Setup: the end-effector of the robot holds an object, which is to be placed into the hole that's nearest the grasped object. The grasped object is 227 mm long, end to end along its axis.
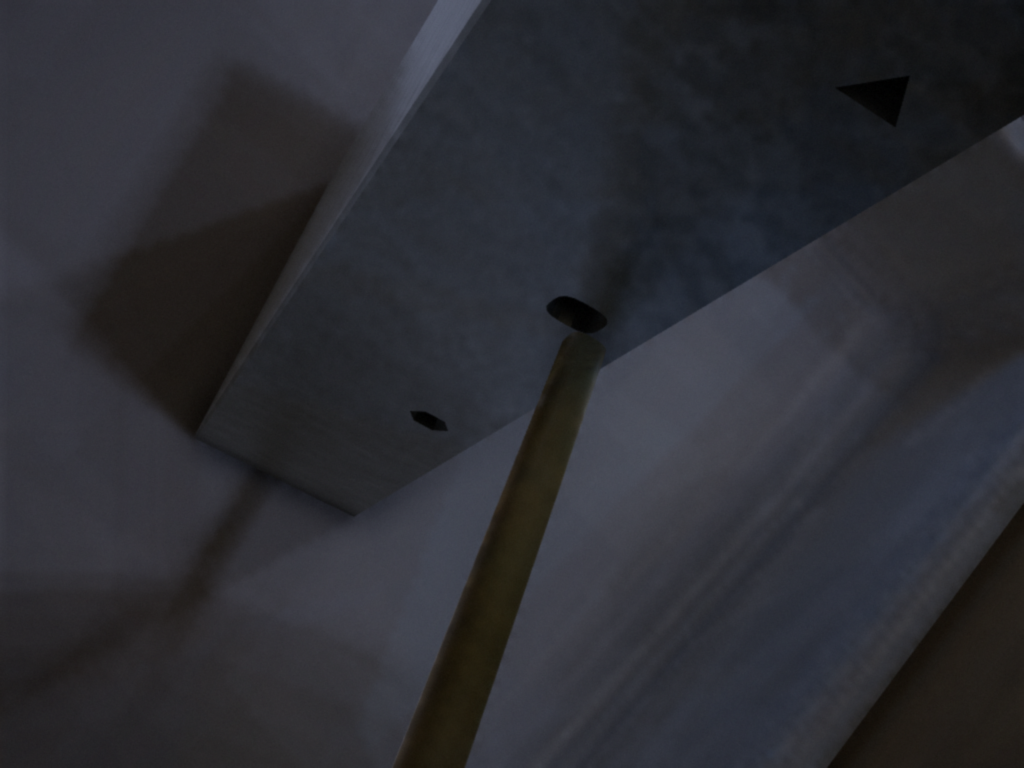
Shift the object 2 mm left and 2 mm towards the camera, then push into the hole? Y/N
No. Tilt the object's back end 12° away from the camera, pivoting on its leading end. Then make that move, and push it straight in.
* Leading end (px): (583, 347)
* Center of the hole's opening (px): (576, 315)
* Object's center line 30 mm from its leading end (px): (485, 614)
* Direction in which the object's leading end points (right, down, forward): [0.31, -0.76, 0.58]
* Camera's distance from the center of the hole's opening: 11.6 cm
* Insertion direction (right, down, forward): [0.36, -0.85, 0.39]
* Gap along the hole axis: 2 mm
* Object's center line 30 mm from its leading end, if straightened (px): (469, 633)
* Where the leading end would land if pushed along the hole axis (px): (589, 331)
